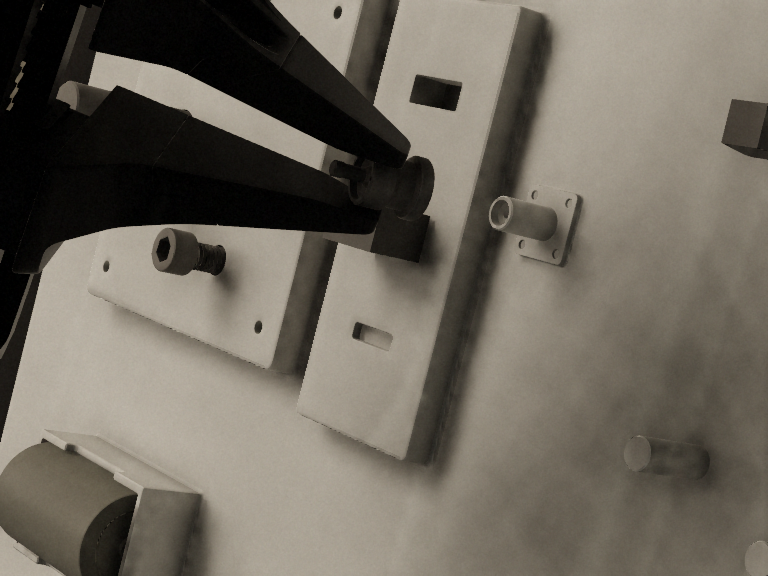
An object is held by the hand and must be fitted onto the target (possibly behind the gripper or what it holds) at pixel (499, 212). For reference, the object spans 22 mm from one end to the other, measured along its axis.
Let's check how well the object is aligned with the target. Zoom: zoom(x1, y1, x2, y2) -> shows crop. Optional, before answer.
zoom(280, 40, 560, 320)
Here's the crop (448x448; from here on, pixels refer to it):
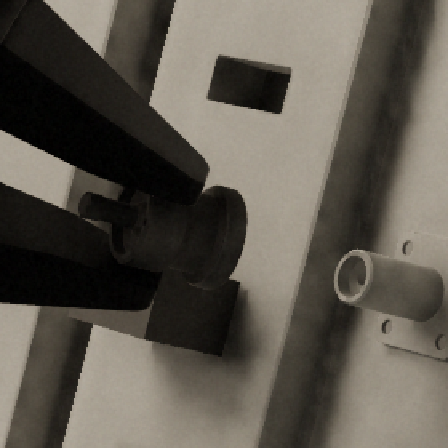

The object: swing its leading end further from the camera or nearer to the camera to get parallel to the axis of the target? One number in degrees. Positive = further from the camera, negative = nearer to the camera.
14.0

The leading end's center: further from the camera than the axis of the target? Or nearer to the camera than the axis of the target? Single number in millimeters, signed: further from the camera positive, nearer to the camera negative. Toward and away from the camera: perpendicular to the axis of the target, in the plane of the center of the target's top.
-0.6

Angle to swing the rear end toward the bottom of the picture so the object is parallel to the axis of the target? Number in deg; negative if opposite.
0.1

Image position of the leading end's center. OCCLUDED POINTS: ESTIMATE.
(223, 240)

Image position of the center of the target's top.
(351, 276)

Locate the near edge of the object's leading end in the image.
(245, 245)

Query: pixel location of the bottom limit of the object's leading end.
(211, 290)

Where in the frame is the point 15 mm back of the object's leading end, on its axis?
(129, 215)

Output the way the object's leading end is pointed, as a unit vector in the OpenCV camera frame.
[0.89, 0.20, 0.41]

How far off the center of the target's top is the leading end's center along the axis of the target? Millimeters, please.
25.6 mm

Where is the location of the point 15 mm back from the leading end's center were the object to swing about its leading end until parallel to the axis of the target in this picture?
(142, 219)

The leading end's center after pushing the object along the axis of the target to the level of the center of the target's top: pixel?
(355, 273)
